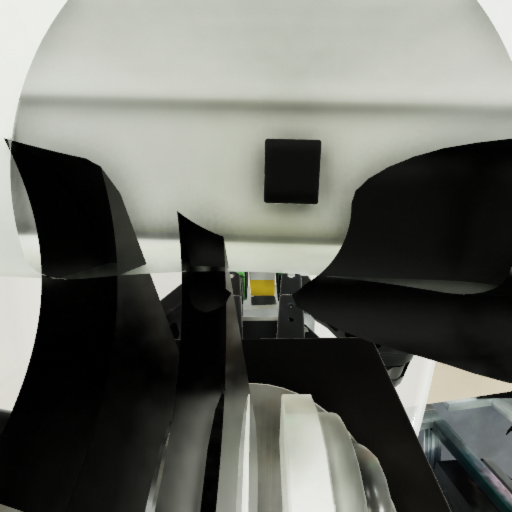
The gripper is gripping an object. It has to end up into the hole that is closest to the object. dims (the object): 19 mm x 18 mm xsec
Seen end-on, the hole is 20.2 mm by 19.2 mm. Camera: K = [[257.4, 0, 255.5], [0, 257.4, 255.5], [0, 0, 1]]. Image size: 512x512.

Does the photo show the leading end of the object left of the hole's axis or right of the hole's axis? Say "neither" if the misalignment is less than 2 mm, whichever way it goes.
neither
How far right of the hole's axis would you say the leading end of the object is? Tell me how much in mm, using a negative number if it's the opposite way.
0
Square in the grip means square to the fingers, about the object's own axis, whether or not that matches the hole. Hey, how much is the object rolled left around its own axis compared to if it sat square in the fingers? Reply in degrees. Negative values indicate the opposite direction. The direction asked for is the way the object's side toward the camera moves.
1
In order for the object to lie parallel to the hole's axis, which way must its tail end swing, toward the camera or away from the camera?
toward
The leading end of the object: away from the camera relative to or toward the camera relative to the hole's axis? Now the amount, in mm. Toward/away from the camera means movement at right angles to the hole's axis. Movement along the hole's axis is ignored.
toward, 6 mm
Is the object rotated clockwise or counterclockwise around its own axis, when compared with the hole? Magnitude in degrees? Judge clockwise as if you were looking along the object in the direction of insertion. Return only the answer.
clockwise, 5°
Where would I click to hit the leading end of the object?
(262, 295)
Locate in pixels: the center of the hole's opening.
(263, 300)
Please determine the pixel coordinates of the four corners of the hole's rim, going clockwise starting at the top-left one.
(250, 296), (274, 295), (277, 304), (251, 305)
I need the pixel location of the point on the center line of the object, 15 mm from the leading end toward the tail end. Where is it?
(262, 276)
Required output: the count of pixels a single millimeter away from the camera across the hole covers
0.5
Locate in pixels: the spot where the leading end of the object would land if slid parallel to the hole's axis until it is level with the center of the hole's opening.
(262, 303)
